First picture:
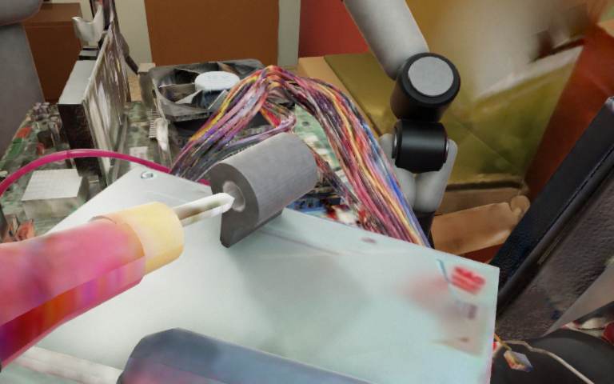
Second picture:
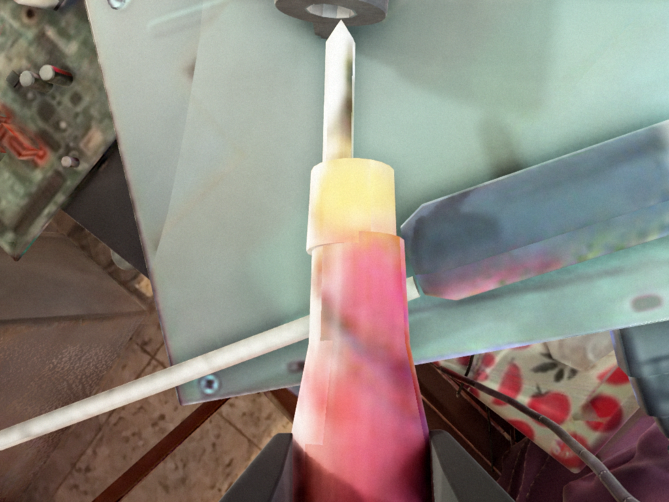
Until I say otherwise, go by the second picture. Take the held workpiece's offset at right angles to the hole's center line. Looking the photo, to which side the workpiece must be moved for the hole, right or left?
Left

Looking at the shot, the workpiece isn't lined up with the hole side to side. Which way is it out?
Right

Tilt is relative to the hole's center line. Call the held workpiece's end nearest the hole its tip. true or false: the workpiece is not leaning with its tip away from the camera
false

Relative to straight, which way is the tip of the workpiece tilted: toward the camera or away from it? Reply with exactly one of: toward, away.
away

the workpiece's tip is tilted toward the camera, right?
no

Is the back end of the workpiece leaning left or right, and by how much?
Right, 4°

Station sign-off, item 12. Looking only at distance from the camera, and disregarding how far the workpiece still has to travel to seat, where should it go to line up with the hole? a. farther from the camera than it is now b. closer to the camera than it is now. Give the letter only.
a

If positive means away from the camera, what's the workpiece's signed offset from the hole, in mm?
-2.2 mm
